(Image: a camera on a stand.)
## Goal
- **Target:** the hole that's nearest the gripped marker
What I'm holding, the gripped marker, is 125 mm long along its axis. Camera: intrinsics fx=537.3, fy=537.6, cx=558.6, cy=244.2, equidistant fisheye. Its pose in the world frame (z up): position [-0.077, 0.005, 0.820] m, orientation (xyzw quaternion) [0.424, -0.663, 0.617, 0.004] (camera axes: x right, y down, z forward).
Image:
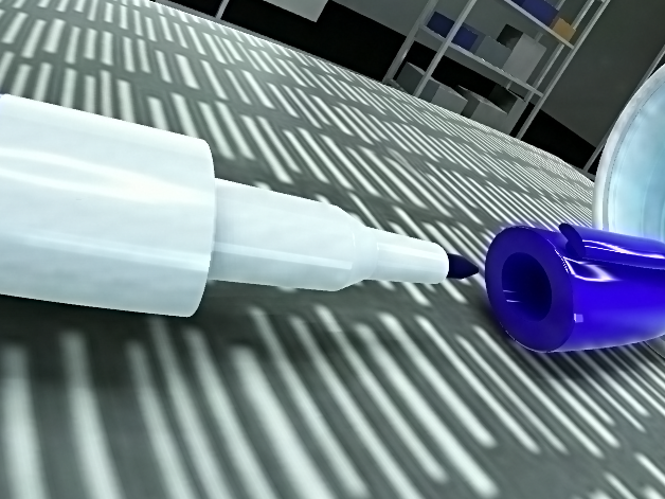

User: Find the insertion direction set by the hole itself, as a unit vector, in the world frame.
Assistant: [-0.06, -1.00, 0.05]
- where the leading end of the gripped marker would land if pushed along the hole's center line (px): (541, 276)
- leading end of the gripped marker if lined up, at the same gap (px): (462, 281)
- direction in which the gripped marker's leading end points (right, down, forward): [0.59, 0.14, 0.79]
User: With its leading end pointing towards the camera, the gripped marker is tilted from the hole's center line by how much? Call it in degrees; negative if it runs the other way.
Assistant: -2
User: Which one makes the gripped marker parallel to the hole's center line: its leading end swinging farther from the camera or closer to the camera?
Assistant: closer
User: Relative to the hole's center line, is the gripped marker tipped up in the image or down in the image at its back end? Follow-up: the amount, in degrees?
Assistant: 1° up
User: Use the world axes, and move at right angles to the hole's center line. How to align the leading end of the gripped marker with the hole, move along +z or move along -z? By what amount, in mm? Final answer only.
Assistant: 3 mm -z
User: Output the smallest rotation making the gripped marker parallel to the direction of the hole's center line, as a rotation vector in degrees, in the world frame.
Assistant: [-2, 0, -1]
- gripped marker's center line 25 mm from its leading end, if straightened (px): (306, 249)
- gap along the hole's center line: 13 mm
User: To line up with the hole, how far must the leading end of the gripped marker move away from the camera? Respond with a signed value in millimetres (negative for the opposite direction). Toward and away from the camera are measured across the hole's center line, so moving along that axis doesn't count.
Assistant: 3
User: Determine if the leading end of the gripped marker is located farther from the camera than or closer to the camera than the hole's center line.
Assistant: closer
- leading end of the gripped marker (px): (478, 269)
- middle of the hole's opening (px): (526, 287)
